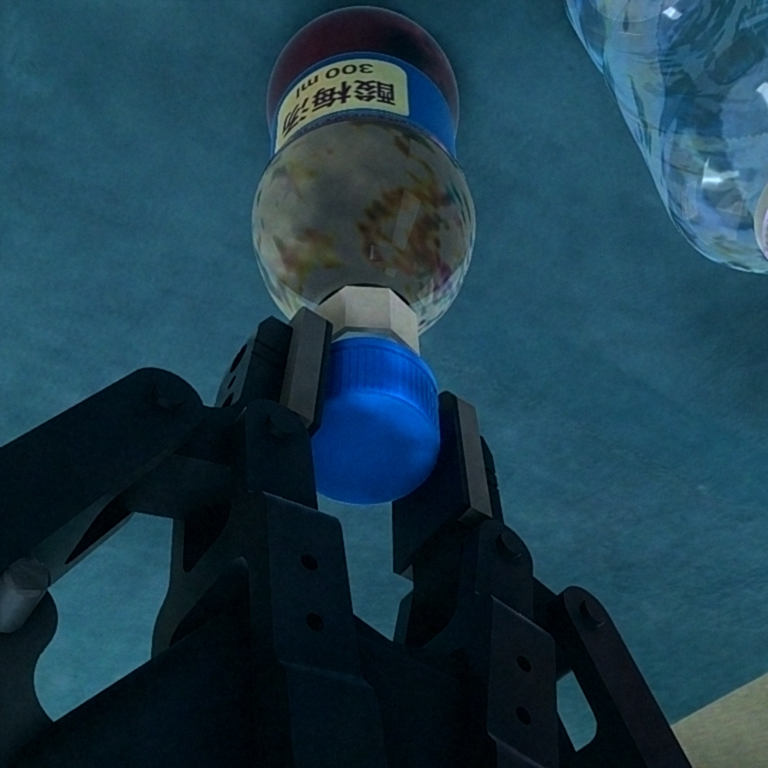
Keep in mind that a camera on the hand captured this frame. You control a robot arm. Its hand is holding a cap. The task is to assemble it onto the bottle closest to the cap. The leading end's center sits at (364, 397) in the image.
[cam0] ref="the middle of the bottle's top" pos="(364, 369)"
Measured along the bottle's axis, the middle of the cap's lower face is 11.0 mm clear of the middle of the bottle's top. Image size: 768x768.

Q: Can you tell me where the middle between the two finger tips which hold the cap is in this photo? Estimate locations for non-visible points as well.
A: (363, 403)
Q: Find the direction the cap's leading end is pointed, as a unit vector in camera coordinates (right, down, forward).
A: [-0.01, -0.58, 0.82]
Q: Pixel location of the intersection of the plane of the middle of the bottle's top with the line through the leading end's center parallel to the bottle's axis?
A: (364, 363)
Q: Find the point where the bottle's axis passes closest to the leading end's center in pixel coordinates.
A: (364, 403)
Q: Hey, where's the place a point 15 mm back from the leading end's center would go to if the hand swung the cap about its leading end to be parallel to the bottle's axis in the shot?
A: (365, 449)
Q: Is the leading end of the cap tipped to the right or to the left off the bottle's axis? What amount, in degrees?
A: Right, 1°
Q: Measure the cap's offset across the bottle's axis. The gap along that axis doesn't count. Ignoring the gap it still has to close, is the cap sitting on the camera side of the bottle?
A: Yes
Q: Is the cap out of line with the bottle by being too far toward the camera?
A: Yes
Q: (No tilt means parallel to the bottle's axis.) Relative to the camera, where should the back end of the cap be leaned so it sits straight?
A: Away from the camera
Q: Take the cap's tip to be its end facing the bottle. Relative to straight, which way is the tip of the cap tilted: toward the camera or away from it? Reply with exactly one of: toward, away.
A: away
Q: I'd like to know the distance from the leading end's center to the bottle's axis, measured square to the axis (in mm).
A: 1.6 mm
